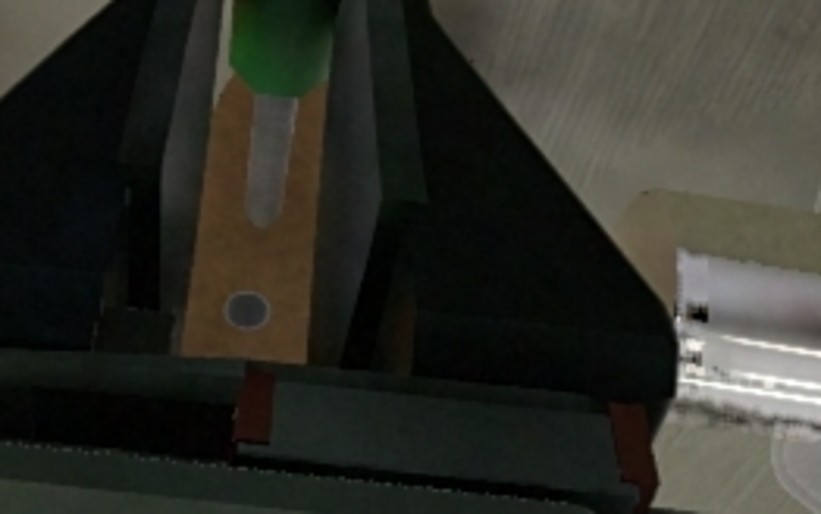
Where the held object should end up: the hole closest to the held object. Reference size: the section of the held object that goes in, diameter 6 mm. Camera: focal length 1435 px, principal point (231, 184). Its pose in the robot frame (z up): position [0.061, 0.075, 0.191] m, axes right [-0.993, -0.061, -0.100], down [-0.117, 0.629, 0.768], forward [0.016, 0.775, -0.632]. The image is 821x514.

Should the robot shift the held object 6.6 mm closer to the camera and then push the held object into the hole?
Not yet. Swing the held object's rear end 10° farther from the camera, pivoting on its leading end. Then make that move, and guide it straight in.
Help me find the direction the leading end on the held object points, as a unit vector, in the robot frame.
[0.00, 0.98, -0.18]
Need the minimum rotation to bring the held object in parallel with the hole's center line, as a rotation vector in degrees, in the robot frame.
[10, 0, 0]
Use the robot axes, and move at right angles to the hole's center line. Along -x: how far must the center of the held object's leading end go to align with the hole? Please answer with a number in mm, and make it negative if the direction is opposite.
-0.5
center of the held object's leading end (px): (261, 219)
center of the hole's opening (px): (247, 310)
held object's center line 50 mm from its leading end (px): (283, 46)
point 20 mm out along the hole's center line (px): (255, 240)
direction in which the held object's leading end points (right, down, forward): [-0.04, 0.48, 0.87]
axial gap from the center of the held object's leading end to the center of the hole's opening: 16.9 mm
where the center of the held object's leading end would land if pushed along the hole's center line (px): (253, 279)
